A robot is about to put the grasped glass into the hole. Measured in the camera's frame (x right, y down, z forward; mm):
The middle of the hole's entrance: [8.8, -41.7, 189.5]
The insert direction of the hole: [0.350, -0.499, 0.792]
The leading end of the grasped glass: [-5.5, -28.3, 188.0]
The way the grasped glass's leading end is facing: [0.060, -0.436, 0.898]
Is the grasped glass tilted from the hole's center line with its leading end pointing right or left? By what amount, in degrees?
17° left

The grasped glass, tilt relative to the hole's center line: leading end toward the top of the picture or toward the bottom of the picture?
Down

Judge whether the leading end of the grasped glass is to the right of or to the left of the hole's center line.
Left

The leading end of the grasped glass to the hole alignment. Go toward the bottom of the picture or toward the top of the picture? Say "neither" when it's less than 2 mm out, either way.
Up
